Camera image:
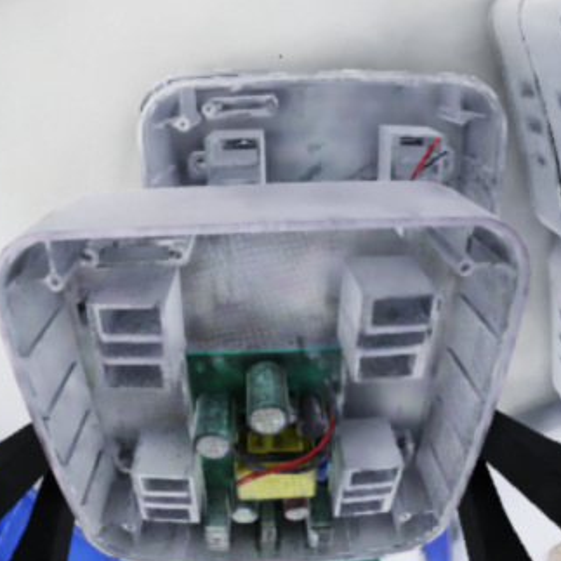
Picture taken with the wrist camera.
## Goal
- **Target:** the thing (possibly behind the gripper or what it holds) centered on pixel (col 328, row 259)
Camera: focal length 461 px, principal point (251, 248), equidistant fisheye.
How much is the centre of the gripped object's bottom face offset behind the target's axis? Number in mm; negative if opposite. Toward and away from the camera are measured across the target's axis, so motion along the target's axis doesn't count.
20

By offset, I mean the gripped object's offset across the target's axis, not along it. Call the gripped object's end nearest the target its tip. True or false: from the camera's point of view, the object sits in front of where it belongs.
False

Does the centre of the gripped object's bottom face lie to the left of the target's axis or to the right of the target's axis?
left

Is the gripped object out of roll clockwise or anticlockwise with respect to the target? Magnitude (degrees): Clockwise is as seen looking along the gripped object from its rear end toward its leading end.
1.5° clockwise

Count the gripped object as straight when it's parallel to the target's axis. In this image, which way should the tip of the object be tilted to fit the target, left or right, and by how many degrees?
Right, 4.9 degrees

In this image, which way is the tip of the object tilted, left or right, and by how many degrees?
Left, 4.9 degrees

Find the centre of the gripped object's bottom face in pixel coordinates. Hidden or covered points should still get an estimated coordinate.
(263, 379)

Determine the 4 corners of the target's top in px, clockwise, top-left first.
(129, 84), (510, 76), (469, 390), (176, 399)

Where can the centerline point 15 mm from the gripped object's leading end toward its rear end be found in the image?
(265, 423)

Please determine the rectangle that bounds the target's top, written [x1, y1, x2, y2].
[129, 76, 510, 399]

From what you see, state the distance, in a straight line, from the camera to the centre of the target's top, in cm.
12.0 cm

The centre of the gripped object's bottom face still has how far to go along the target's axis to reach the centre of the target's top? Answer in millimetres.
24 mm

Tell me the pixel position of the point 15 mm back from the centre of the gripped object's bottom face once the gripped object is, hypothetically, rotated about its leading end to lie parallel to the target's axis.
(259, 423)

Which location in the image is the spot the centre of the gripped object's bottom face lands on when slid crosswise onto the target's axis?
(337, 303)

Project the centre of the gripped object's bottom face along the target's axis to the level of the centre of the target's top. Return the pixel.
(268, 327)
